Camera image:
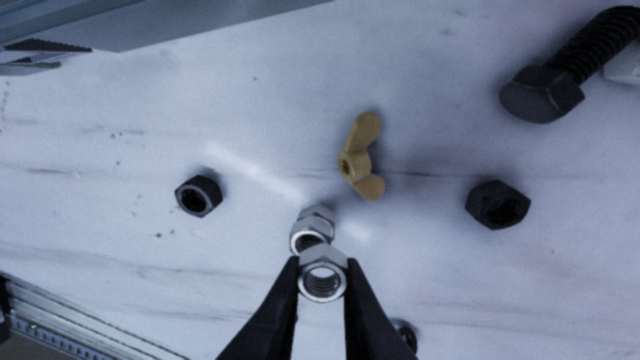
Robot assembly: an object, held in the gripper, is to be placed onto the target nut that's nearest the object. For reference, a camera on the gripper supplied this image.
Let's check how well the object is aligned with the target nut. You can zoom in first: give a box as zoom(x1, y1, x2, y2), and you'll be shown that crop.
zoom(250, 160, 400, 310)
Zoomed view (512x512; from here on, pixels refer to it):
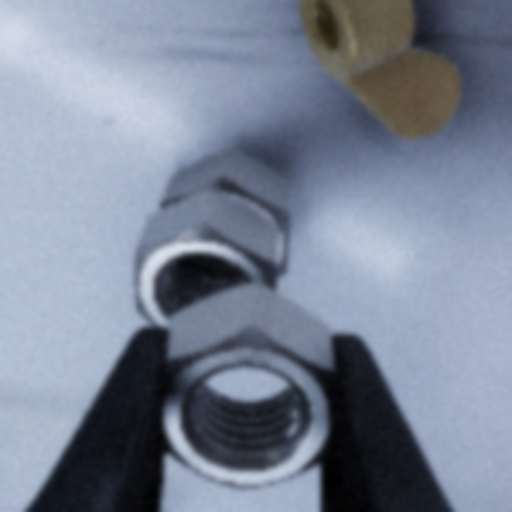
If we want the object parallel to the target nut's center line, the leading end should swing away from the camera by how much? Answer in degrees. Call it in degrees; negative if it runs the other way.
-8
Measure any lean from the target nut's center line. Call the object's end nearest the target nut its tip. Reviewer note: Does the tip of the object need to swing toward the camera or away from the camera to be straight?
The tip needs to swing 8° toward the camera.
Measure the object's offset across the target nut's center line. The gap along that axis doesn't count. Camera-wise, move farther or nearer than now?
Farther
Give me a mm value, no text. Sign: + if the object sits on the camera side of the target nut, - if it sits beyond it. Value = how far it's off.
1.6
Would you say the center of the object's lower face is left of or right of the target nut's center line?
Right
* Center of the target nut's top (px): (202, 294)
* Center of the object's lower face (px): (247, 355)
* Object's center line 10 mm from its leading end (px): (246, 407)
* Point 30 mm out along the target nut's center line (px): (163, 460)
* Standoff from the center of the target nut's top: 12.3 mm
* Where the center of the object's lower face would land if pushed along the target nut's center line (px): (255, 297)
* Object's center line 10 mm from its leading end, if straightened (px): (239, 413)
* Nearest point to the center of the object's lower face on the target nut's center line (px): (188, 352)
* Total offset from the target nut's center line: 8.8 mm
